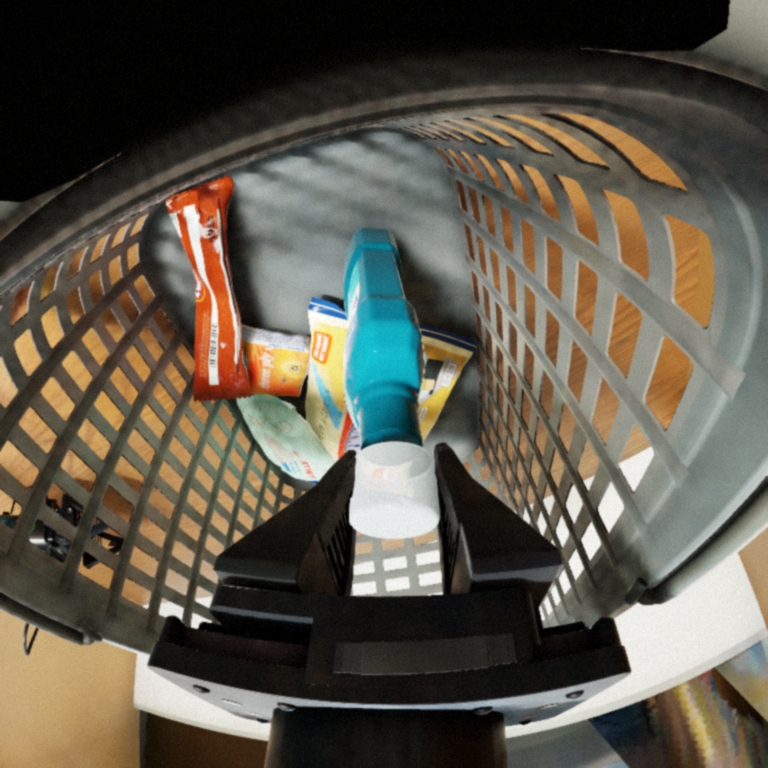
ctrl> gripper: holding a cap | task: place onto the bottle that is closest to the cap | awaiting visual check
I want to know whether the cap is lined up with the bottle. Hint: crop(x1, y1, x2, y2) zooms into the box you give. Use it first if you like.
crop(290, 400, 430, 540)
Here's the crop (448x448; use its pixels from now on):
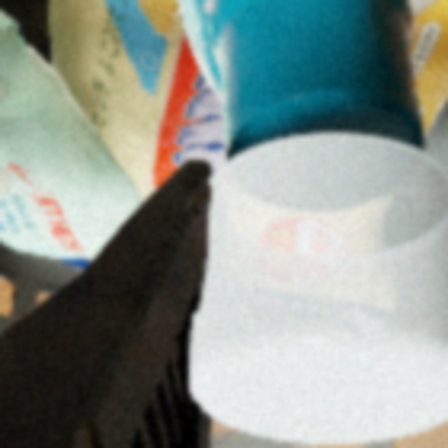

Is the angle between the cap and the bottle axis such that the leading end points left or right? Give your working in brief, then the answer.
Leading end at [332, 202]
20 mm back along its center line: [333, 347]
If it were straight, that would be at [349, 340]
The difference has a component of 16.5 px left
At about 8.59 px/mm, that's 16.5 / 8.59 = 1.9 mm
Its rear end leans asin(1.9 / 20) = 5° that way, so its leading end points right
So: right
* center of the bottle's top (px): [327, 161]
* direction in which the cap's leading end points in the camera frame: [0.01, -0.74, 0.67]
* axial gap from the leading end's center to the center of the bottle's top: 6.6 mm
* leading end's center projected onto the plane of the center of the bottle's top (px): [327, 161]
